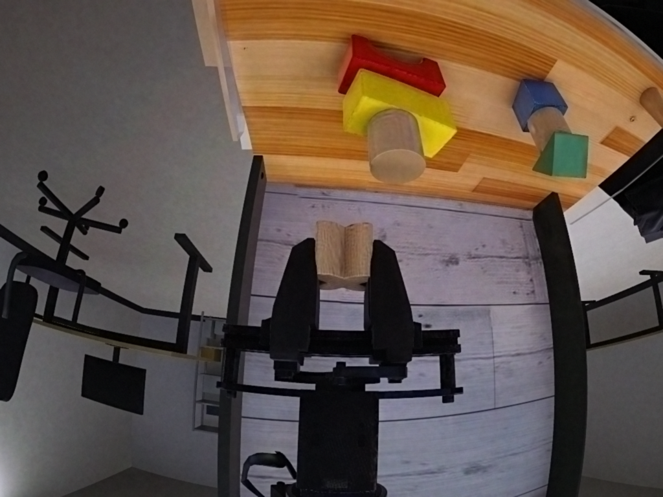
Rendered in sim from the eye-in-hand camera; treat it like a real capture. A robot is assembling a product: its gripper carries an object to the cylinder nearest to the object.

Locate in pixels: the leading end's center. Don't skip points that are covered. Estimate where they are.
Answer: (344, 233)
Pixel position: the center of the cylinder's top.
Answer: (397, 168)
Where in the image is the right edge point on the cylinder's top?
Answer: (426, 168)
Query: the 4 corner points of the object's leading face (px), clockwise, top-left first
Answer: (315, 220), (373, 221), (367, 245), (318, 243)
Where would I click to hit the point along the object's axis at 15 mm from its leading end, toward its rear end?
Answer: (343, 263)
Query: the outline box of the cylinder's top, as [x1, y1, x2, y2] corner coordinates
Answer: [369, 150, 426, 184]
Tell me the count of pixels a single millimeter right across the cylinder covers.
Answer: 2.0
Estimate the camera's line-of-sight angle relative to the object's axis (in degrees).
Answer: 65°
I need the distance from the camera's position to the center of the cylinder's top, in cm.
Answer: 15.7 cm
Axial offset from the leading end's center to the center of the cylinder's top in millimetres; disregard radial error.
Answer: 32.0 mm
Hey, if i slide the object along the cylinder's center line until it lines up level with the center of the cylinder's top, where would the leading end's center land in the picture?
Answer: (344, 178)
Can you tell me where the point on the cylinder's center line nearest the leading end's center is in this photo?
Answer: (402, 225)
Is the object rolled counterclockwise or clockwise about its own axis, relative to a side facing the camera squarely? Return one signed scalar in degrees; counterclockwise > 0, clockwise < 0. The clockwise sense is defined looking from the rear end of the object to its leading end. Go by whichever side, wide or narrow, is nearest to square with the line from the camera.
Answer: -1
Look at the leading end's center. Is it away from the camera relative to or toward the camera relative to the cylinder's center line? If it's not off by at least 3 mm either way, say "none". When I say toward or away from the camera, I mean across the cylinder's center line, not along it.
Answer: away
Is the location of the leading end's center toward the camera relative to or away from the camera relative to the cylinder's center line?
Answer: away
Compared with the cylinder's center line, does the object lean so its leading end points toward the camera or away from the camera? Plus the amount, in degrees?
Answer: 0°
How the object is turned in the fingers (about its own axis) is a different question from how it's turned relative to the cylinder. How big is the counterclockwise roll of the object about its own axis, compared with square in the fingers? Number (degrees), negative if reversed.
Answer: 0
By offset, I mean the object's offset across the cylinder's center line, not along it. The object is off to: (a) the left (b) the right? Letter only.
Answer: a
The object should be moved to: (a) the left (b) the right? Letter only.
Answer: b
